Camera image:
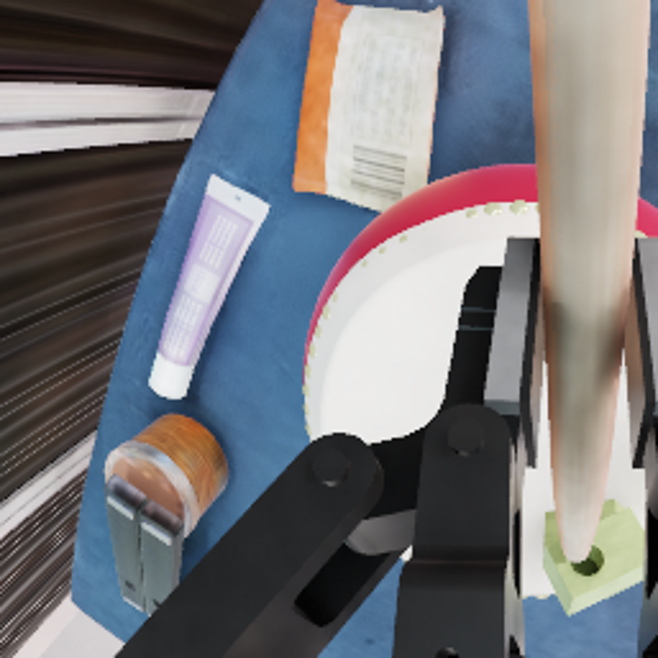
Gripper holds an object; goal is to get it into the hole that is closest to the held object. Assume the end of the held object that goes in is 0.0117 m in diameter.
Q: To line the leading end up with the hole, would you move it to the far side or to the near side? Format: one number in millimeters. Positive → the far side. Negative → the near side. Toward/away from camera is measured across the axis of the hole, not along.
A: -1

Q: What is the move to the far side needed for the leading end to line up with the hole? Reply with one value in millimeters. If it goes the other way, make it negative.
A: -1

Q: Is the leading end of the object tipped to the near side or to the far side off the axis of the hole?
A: Near side

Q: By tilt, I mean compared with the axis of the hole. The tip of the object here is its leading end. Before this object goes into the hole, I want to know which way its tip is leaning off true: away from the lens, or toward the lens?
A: Toward the lens

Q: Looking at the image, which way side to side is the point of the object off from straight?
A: Right

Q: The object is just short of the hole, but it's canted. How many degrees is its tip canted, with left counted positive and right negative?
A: -4°

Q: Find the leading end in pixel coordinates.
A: (576, 551)

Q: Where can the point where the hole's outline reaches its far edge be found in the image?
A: (591, 544)

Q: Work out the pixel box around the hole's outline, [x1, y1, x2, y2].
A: [569, 544, 604, 575]

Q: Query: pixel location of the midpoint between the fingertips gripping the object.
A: (585, 297)

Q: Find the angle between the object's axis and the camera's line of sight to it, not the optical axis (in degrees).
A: 20°

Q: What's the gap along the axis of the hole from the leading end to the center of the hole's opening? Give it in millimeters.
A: Can't tell exactly from this far: roughly 0 to 7 mm. A closer look would settle it.

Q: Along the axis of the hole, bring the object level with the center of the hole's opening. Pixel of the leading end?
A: (575, 553)

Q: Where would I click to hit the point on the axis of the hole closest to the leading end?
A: (587, 557)

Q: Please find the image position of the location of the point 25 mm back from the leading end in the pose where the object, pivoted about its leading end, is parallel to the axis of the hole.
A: (581, 529)

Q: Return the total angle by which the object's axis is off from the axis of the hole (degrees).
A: 4°
